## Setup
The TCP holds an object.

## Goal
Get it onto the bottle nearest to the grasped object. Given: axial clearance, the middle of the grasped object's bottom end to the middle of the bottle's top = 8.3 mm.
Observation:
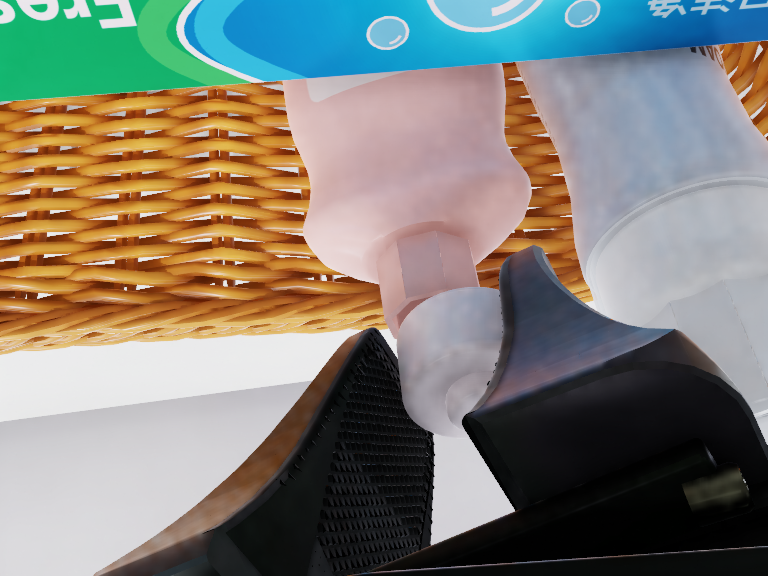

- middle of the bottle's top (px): (435,318)
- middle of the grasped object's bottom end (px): (465,334)
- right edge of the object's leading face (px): (534,321)
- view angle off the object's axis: 48°
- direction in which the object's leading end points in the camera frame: [-0.07, -0.69, 0.72]
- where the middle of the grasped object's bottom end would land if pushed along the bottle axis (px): (457,296)
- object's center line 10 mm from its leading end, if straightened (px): (475,383)
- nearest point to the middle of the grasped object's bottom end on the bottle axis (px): (442,355)
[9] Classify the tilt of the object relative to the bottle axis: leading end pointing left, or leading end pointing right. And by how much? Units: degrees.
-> 1° right
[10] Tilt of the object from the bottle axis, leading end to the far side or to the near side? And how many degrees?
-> 13° to the far side
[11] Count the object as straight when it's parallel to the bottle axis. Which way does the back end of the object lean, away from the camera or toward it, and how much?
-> Toward the camera, 13 degrees.
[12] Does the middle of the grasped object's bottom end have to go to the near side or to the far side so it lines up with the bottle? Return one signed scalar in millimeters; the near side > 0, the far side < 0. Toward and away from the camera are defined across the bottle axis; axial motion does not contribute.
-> -6
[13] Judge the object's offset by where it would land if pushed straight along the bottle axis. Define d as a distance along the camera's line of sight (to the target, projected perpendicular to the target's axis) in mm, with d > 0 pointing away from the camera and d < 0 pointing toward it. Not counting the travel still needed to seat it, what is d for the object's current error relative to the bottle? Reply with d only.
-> -6
